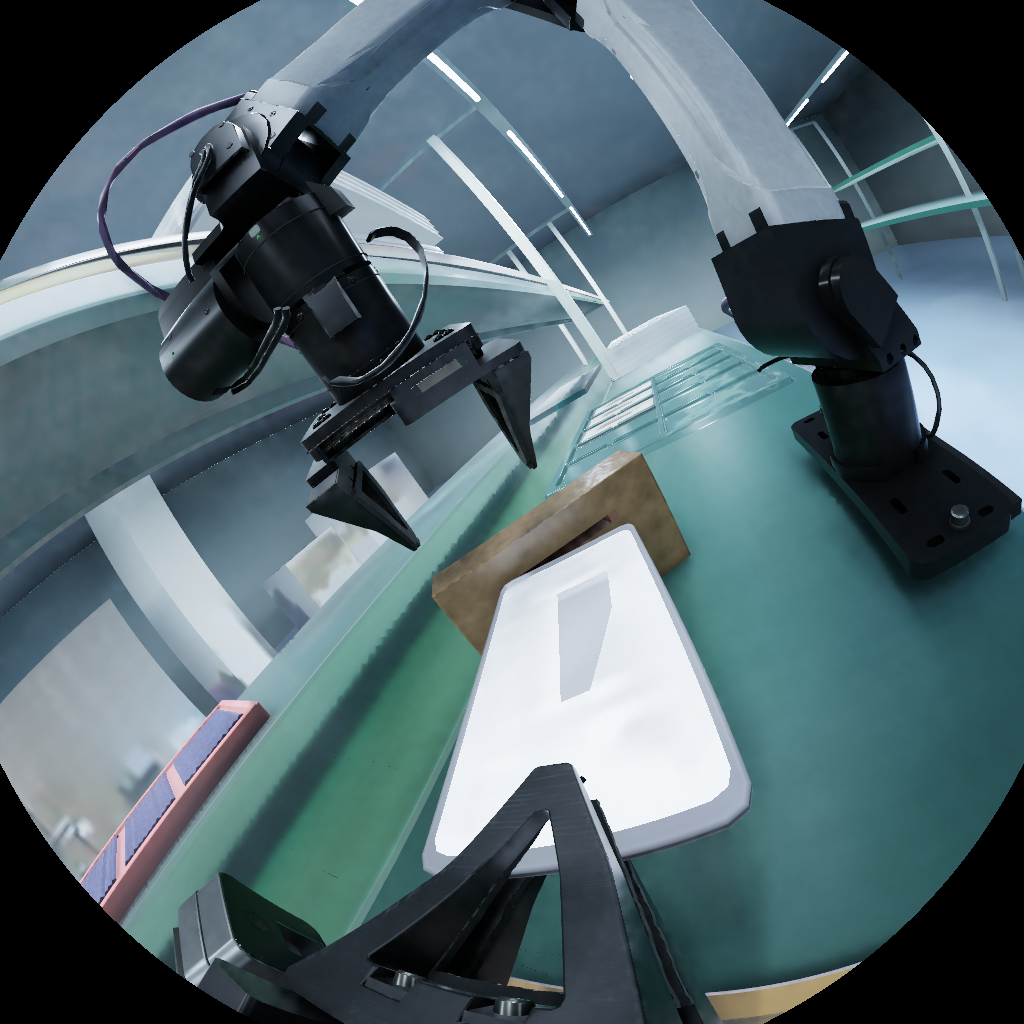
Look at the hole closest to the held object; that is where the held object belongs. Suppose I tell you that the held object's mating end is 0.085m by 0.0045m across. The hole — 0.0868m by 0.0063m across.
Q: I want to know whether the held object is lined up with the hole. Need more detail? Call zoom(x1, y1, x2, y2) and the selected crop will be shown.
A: zoom(370, 400, 830, 860)
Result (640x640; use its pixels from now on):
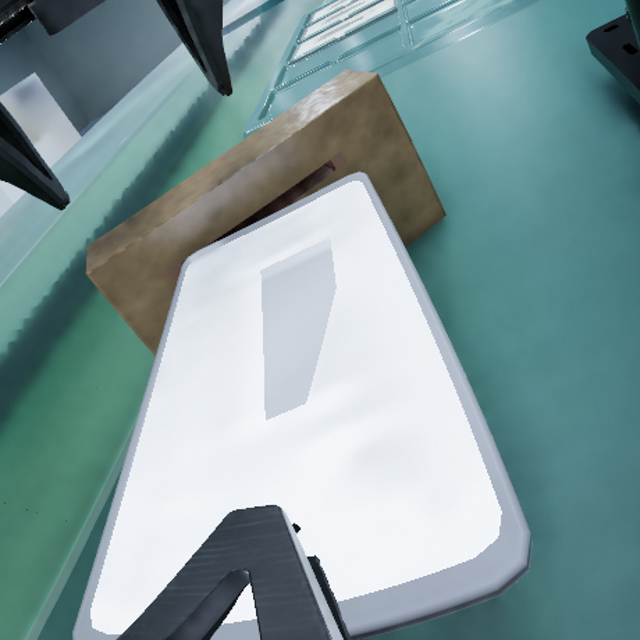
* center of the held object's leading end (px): [274, 218]
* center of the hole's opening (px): [258, 217]
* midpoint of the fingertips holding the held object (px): [270, 533]
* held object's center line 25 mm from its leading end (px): [275, 245]
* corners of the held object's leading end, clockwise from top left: [193, 252], [354, 171], [358, 181], [198, 260]
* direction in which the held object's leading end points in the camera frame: [0.11, -0.30, 0.95]
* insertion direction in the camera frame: [-0.17, -0.20, 0.97]
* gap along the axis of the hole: 0.027 m
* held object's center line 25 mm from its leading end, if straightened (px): [294, 238]
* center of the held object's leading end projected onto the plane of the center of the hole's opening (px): [256, 200]

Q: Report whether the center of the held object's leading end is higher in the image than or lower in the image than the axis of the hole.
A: higher

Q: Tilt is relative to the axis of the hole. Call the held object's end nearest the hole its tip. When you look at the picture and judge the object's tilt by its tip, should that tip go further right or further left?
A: The tip should go further left.

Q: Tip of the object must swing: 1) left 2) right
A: 1

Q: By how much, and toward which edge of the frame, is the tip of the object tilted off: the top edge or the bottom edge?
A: 6° toward the top edge

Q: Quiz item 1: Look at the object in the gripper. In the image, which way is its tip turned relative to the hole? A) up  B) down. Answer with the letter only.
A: A

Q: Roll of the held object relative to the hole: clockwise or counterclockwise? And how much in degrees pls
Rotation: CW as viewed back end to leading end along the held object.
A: 2 degrees clockwise
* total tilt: 17 degrees
